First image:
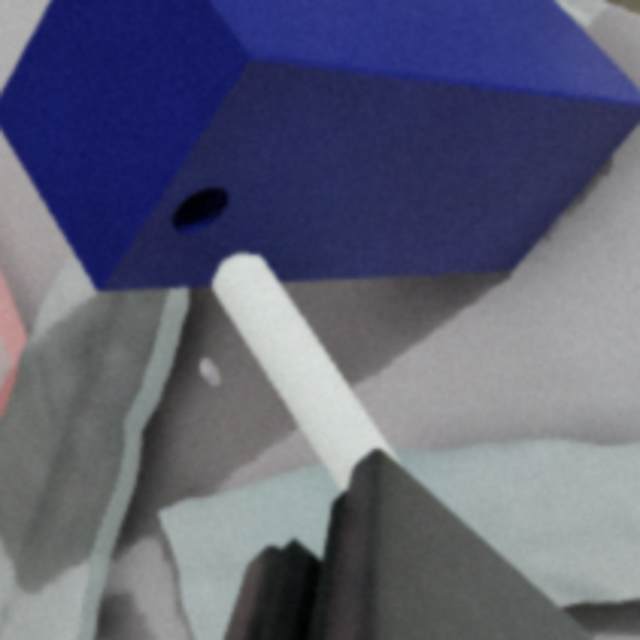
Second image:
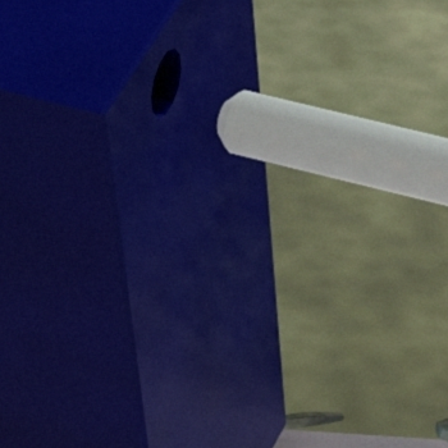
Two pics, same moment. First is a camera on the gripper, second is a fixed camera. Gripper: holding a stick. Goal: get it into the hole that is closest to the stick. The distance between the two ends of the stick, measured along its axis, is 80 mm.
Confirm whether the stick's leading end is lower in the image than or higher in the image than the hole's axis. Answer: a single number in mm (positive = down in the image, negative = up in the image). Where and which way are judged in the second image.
2

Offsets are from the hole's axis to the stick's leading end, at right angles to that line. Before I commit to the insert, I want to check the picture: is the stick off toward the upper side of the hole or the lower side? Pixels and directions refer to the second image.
It's off toward the lower side in the picture.

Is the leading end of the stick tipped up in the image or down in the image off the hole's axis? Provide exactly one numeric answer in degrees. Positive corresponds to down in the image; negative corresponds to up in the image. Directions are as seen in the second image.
0.3
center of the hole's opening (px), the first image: (200, 210)
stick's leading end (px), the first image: (232, 265)
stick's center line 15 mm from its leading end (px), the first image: (294, 360)
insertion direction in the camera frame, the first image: [-0.52, -0.71, 0.47]
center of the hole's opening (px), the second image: (166, 83)
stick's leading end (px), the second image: (224, 118)
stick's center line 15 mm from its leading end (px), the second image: (352, 149)
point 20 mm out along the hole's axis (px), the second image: (335, 124)
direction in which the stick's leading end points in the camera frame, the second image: [-0.94, -0.24, 0.26]
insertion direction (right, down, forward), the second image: [-0.94, -0.24, 0.25]
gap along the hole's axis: 8 mm
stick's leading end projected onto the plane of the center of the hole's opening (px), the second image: (161, 102)
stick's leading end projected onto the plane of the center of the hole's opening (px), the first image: (202, 220)
